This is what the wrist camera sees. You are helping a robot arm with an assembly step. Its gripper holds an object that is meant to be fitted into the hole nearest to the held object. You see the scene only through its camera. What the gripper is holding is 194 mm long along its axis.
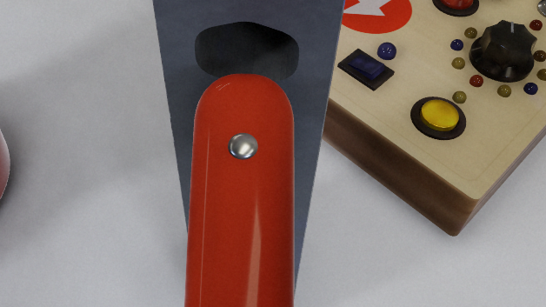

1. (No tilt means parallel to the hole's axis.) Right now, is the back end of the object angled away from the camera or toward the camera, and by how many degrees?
Away from the camera, 9.3 degrees
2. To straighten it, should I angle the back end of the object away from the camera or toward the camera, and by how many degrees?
Toward the camera, 9.3 degrees
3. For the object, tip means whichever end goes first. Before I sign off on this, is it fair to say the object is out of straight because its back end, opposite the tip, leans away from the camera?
Yes
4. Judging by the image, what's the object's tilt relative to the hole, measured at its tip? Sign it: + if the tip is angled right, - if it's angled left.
-4.9°
